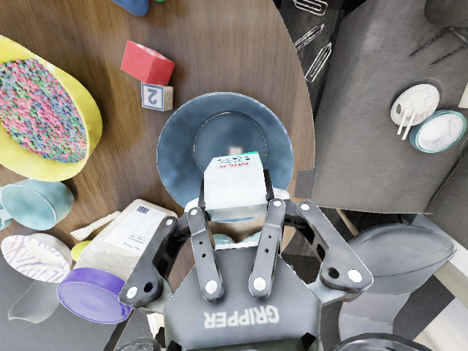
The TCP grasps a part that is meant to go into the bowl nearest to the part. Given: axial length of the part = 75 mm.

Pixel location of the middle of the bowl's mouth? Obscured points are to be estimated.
(223, 168)
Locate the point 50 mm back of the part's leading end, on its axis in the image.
(236, 193)
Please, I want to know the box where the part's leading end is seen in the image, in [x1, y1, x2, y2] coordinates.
[212, 151, 262, 196]
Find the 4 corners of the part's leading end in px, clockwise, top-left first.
(212, 157), (257, 151), (262, 190), (220, 196)
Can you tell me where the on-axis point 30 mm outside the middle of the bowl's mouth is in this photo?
(219, 178)
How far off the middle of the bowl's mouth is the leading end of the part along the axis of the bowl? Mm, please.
Can't tell exactly at this size: roughly 0 to 20 mm. A closer look would settle it.
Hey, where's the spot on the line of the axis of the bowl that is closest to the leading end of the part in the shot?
(221, 172)
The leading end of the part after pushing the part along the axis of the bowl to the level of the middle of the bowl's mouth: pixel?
(238, 170)
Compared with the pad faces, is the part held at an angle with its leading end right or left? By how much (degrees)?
0°
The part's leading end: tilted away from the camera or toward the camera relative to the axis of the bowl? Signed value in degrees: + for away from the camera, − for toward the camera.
6
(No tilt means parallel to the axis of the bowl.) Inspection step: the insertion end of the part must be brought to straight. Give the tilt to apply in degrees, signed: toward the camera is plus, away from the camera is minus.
6°
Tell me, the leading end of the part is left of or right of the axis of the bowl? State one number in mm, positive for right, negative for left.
19.6
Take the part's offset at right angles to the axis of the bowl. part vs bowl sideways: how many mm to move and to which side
19.6 mm, left
